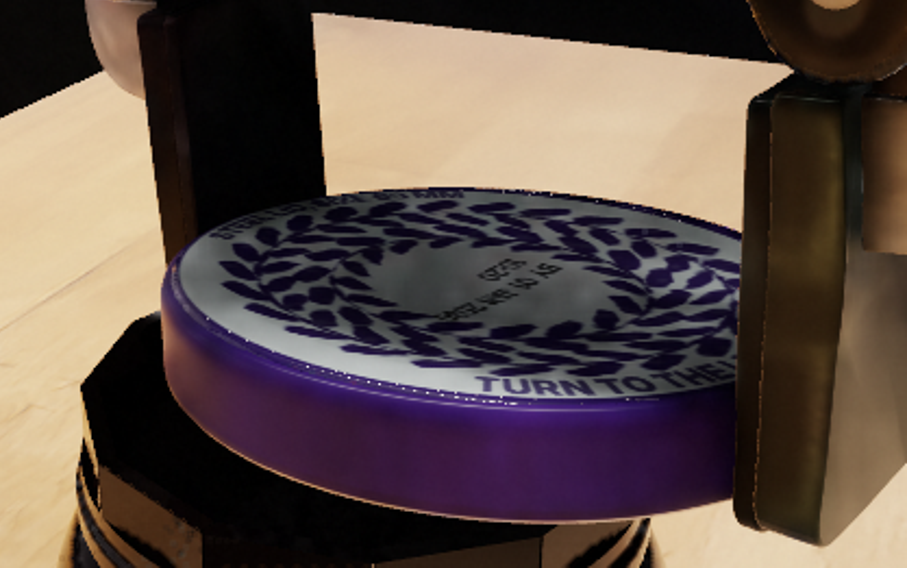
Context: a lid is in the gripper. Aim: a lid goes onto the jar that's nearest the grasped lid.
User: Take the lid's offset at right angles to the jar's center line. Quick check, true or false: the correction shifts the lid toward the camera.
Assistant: False
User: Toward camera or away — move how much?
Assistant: 2.7 mm away from the camera.
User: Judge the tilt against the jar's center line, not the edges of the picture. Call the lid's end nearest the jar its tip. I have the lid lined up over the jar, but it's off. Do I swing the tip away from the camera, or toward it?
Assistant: Away from the camera.
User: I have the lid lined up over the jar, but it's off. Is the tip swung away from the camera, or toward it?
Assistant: Toward the camera.
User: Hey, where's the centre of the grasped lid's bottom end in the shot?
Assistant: [485, 363]
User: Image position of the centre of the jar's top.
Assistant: [359, 384]
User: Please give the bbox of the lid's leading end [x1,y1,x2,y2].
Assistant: [164, 262, 838, 526]
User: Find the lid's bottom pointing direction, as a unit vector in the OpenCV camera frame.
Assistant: [0.02, 0.97, 0.22]
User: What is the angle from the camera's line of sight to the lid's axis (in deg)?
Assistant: 68
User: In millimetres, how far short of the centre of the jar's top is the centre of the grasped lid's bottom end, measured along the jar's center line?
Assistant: 4.8 mm
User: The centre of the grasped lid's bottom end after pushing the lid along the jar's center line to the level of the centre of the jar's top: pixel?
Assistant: [483, 404]
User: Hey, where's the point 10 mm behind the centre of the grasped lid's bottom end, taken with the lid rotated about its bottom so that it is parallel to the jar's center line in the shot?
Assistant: [488, 274]
